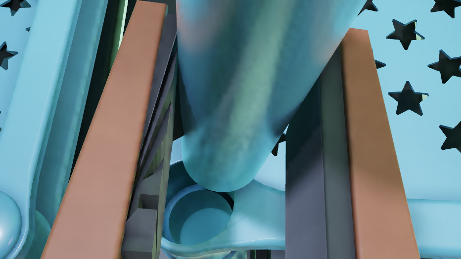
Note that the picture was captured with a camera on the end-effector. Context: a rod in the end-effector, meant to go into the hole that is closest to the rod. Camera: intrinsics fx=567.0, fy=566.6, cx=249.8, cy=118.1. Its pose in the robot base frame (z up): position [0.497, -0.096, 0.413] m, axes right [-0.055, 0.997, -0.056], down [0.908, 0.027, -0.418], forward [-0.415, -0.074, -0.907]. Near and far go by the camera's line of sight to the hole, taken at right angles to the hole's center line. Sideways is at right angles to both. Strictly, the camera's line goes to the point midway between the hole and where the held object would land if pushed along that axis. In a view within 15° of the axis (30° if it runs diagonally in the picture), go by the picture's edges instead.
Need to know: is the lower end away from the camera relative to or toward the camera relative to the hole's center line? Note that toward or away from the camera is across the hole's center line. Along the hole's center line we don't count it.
Away

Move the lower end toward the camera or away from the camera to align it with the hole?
Toward

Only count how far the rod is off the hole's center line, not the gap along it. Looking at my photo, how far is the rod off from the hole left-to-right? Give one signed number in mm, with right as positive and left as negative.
+10 mm

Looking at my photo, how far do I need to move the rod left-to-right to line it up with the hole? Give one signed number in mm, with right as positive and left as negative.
-10 mm
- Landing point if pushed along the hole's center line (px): (224, 162)
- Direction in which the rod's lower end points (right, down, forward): [-0.12, 0.33, 0.94]
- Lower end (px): (222, 153)

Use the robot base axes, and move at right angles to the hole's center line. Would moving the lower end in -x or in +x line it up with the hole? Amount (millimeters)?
+x, 9 mm

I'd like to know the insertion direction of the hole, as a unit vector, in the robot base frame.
[0.00, 0.00, -1.00]
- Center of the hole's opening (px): (190, 200)
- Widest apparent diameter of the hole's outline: 89 px
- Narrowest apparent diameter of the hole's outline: 82 px

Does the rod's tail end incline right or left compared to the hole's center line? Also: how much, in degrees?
Right, 7°
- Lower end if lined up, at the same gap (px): (186, 193)
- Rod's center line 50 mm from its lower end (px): (249, 54)

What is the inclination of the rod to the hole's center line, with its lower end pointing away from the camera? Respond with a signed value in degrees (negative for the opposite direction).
9

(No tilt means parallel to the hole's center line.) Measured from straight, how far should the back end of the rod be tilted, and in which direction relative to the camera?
9°, away from the camera

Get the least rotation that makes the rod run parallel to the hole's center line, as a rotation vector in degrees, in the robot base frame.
[10, -5, 0]
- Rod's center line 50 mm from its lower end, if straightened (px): (185, 23)

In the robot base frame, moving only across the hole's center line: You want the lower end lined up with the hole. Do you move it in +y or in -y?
-y
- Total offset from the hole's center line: 12 mm
